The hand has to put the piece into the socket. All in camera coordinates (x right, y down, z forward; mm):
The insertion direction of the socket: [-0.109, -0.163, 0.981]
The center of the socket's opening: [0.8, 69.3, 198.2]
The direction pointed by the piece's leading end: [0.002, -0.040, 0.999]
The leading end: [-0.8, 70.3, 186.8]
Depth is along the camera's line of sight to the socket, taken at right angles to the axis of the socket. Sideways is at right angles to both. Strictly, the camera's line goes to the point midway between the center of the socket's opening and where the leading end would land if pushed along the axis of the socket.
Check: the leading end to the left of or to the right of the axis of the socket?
left

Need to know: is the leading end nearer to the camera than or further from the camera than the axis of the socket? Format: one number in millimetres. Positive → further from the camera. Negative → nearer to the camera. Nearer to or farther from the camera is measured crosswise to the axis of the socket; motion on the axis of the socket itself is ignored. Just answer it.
-1.3

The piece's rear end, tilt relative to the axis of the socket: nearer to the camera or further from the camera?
nearer

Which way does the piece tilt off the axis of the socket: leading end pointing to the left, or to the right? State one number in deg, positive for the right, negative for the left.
4.8
